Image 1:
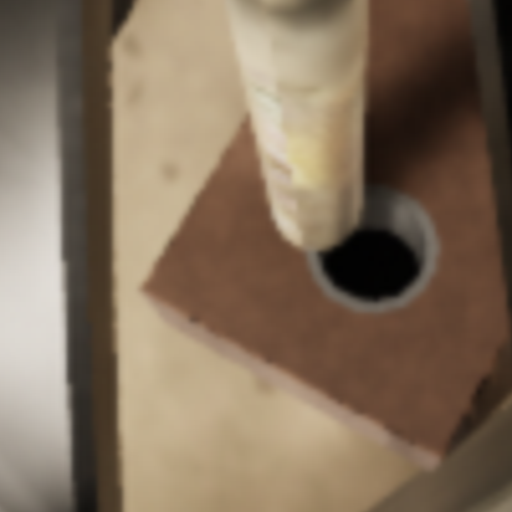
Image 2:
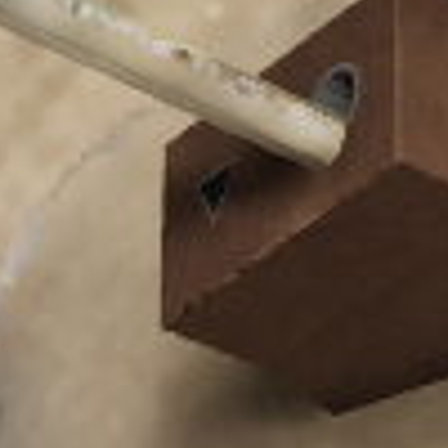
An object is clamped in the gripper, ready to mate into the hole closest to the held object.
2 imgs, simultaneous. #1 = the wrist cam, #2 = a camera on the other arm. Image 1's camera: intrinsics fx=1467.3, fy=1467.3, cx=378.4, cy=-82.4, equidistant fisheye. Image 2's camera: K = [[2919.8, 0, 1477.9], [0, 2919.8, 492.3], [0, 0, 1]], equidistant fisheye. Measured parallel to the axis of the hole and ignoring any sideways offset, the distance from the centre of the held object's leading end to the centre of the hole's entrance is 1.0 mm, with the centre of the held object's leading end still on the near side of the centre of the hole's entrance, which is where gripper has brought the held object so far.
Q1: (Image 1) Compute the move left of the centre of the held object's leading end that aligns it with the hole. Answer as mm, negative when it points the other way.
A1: -8
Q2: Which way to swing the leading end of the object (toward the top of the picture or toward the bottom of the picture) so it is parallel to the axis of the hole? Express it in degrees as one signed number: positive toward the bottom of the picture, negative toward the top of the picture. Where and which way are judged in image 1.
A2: +0.6
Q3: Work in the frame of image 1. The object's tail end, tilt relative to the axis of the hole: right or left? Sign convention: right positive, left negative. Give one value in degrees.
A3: +0.5
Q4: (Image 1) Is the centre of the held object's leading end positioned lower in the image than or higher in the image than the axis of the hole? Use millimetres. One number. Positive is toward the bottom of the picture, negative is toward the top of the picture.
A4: -6
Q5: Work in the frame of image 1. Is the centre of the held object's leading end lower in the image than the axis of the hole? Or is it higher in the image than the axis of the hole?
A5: Higher
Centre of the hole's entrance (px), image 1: [372, 248]
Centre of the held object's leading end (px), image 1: [316, 206]
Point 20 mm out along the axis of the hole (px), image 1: [373, 218]
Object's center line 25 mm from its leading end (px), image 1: [313, 165]
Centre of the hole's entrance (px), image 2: [332, 103]
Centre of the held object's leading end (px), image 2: [325, 142]
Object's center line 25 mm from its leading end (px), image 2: [240, 102]
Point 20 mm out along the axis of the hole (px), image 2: [265, 72]
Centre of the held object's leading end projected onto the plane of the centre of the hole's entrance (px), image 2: [329, 144]
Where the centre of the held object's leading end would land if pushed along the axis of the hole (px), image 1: [317, 208]
